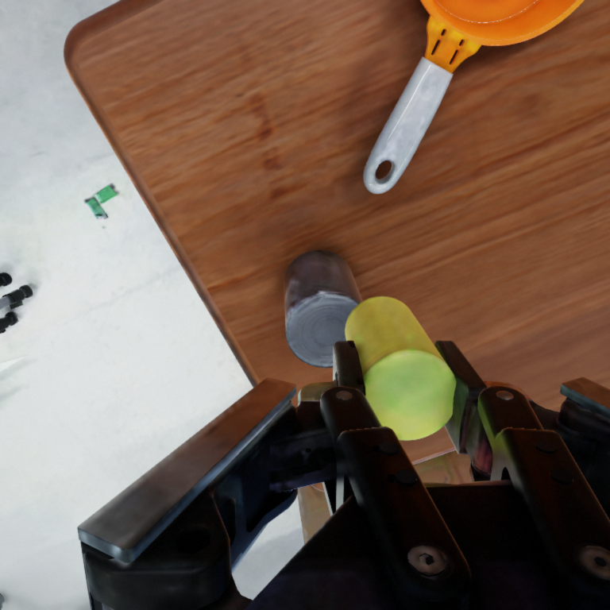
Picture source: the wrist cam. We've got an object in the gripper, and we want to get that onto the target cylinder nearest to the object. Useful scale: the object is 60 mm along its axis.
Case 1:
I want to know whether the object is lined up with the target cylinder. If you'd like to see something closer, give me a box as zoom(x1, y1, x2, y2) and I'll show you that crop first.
zoom(190, 200, 530, 540)
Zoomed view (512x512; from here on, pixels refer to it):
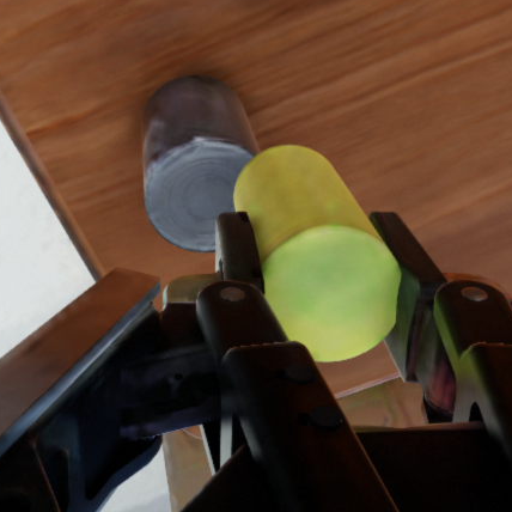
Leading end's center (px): x=286, y=194
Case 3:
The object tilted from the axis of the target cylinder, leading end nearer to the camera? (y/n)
No
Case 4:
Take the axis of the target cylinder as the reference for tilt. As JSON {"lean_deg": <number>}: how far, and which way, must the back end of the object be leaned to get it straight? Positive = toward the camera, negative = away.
{"lean_deg": -10}
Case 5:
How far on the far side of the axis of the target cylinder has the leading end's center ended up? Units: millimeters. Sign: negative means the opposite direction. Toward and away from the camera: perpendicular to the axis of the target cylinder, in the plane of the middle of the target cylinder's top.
-15
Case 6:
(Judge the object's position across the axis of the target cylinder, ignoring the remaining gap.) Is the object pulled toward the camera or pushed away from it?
pulled
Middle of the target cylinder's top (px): x=209, y=199
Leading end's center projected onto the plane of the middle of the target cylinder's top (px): x=264, y=140
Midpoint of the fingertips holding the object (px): x=306, y=247
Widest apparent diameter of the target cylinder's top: 129 px
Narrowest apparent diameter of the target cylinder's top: 111 px
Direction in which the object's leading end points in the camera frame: [0.01, -0.29, 0.96]
